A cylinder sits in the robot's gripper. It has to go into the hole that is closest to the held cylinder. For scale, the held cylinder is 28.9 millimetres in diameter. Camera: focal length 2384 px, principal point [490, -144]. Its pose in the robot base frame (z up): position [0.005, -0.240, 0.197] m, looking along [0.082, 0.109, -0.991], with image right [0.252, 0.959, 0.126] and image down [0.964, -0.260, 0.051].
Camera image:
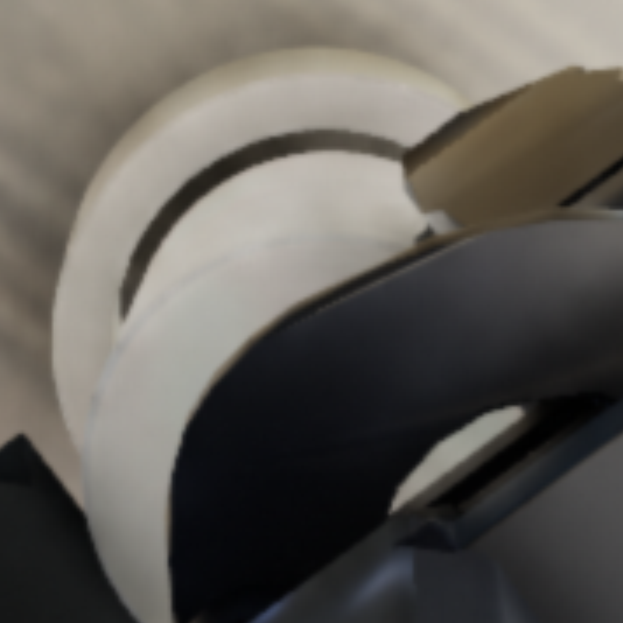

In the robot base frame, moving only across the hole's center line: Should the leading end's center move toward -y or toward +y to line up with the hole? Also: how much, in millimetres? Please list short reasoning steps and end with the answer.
Move to the right ≈ 0.0 mm, along [0.25, 0.97, 0.00]
Move toward the bottom of the picture ≈ 1.7 mm, along [0.97, -0.25, 0.00]
y: 0.0 × 0.97 + 1.7 × -0.25 = -0.4 mm
Final answer: -y, 0.4 mm
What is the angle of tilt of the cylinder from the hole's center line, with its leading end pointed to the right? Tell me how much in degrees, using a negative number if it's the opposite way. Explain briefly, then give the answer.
Leading end at [330, 348]
10 mm back along its center line: [328, 384]
If it were straight, that would be at [339, 386]
The difference has a component of 11.4 px to the left
At about 14.64 px/mm, that's 11.4 / 14.64 = 0.8 mm
Its rear end leans asin(0.8 / 10) = 5° that way, so its leading end points to the right
Final answer: 5
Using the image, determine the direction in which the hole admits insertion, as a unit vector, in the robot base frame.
[0.00, 0.00, -1.00]
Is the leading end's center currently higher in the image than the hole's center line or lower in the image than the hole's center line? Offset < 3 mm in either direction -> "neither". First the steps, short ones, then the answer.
Leading end at [330, 348], hole at [322, 336]
Gap along the axis ≈ 10.2 mm
Pushed straight in, it lands at [322, 314]
Its miss has a component of 22.2 px toward the top of the picture
Scale that way ≈ 12.87 px/mm
Offset = 22.2 / 12.87 = 1.7 mm
Final answer: neither
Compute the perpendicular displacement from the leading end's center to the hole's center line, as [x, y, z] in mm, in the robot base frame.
[1.7, -0.4, 0.0]
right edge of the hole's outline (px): [529, 330]
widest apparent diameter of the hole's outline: 420 px
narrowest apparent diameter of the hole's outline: 405 px
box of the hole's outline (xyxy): [112, 132, 526, 541]
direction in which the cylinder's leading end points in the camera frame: [-0.05, -0.04, 1.00]
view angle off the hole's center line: 15°
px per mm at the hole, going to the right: 13.0
